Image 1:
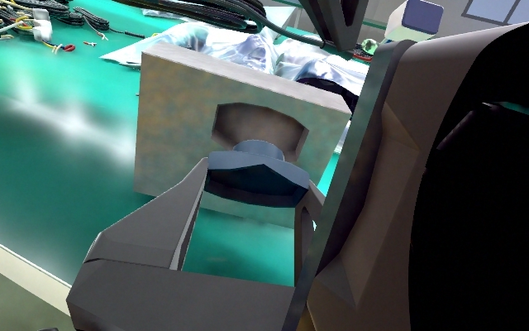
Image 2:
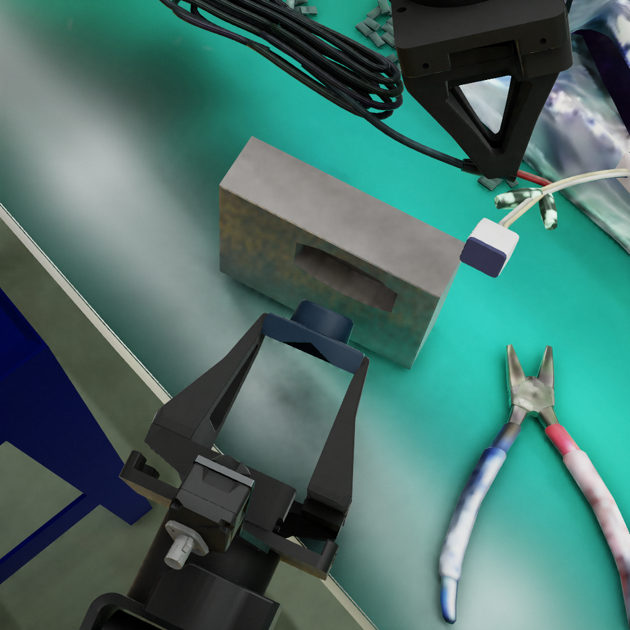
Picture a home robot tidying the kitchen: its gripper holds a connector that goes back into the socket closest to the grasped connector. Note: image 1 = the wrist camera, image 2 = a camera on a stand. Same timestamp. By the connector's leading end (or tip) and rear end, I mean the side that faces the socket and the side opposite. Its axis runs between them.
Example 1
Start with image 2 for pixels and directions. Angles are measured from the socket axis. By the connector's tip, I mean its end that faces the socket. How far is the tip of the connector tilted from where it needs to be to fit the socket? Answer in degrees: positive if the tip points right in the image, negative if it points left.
-7°

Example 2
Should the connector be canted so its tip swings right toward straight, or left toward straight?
Right

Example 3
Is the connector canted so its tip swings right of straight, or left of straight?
Left

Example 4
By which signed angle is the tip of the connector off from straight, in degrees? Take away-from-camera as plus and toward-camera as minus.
-21°

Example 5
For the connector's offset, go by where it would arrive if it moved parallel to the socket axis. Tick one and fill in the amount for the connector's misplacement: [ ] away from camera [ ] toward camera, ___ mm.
Away from camera, 2.2 mm

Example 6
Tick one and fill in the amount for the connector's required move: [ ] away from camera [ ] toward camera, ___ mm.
Toward camera, 2.2 mm

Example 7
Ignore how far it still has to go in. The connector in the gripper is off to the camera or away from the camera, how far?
Away from the camera, 2.2 mm.

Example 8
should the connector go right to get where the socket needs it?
no

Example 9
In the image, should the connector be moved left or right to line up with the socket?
Left

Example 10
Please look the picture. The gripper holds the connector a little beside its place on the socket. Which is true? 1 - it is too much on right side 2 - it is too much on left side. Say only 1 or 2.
1
